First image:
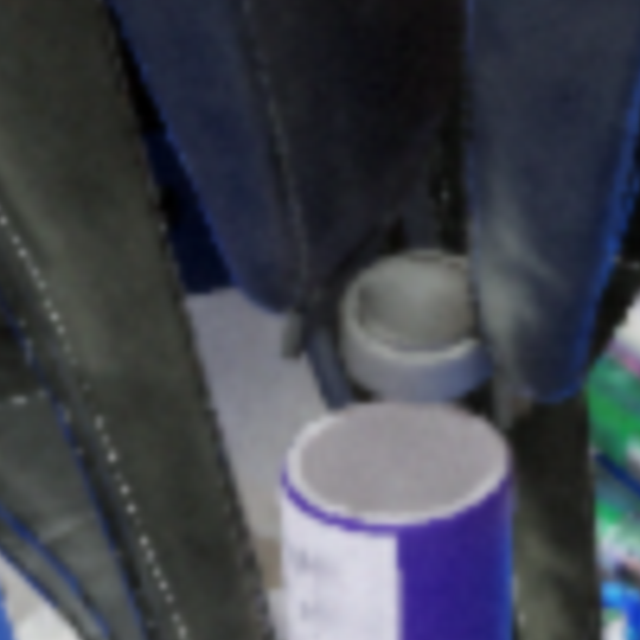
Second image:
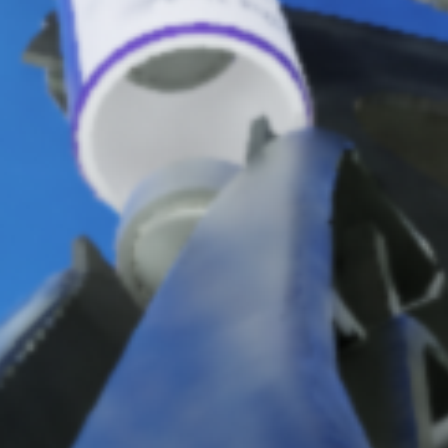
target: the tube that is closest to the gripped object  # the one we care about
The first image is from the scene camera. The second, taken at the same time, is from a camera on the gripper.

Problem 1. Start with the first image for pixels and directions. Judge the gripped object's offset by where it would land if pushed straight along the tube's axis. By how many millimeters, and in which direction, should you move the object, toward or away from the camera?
1 mm toward the camera

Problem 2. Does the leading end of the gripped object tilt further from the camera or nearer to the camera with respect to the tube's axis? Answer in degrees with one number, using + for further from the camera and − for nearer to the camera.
14

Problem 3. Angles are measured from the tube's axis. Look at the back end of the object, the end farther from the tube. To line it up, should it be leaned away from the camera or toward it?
Away

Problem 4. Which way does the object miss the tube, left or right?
right

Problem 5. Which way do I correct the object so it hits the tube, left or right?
left

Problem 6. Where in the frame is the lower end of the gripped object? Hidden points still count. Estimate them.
[422, 347]

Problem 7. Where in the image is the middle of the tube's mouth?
[396, 461]

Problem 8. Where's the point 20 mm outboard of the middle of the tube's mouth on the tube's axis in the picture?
[383, 118]

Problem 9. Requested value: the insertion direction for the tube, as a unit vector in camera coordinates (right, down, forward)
[0.11, 0.72, 0.69]

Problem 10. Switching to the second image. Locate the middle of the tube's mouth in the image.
[192, 134]

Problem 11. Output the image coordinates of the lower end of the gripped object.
[207, 232]

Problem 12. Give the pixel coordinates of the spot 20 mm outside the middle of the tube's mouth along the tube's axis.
[249, 376]

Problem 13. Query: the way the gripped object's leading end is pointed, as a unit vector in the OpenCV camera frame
[0.11, -0.46, 0.88]

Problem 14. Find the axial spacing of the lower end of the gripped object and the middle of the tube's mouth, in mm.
6 mm

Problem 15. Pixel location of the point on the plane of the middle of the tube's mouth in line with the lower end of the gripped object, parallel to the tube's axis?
[192, 163]

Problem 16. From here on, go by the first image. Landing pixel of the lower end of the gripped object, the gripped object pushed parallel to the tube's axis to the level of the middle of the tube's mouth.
[424, 450]
